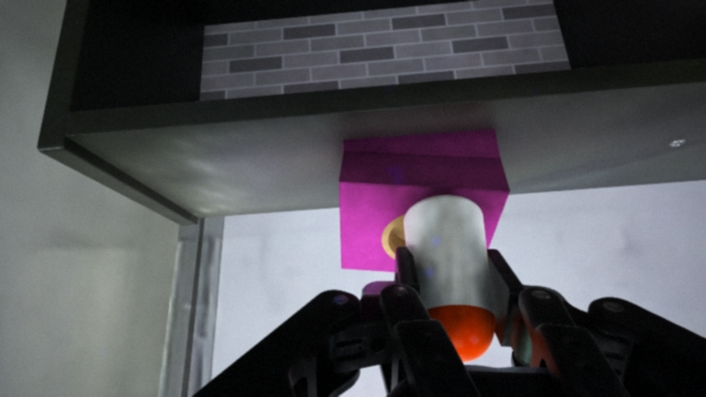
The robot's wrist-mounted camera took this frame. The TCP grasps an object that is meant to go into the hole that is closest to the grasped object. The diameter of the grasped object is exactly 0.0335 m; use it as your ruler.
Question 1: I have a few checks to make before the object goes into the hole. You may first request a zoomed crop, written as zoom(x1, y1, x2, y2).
zoom(270, 27, 640, 397)
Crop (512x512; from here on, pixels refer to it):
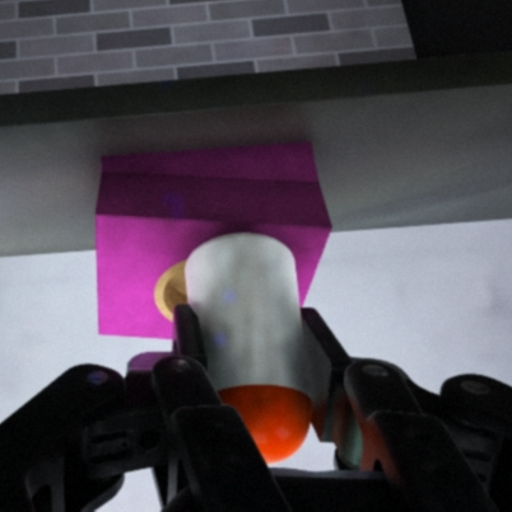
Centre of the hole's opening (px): (214, 296)
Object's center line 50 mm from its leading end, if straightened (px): (253, 405)
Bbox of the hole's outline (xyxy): [163, 261, 267, 327]
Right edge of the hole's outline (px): (267, 292)
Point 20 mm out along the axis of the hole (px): (217, 342)
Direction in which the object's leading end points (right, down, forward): [0.04, -0.80, 0.60]
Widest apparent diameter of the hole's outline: 104 px
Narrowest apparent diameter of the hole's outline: 66 px
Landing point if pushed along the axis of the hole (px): (236, 246)
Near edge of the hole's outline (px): (210, 261)
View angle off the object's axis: 56°
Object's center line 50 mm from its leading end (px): (255, 418)

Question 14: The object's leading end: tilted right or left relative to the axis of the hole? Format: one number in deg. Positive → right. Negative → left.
0

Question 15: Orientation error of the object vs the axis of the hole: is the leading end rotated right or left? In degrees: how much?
0°

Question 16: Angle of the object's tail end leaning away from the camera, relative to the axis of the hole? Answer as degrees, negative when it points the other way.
+9

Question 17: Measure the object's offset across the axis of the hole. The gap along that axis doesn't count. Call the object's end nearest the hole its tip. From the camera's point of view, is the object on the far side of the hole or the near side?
The near side

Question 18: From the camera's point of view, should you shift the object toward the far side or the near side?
The far side
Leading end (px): (238, 260)
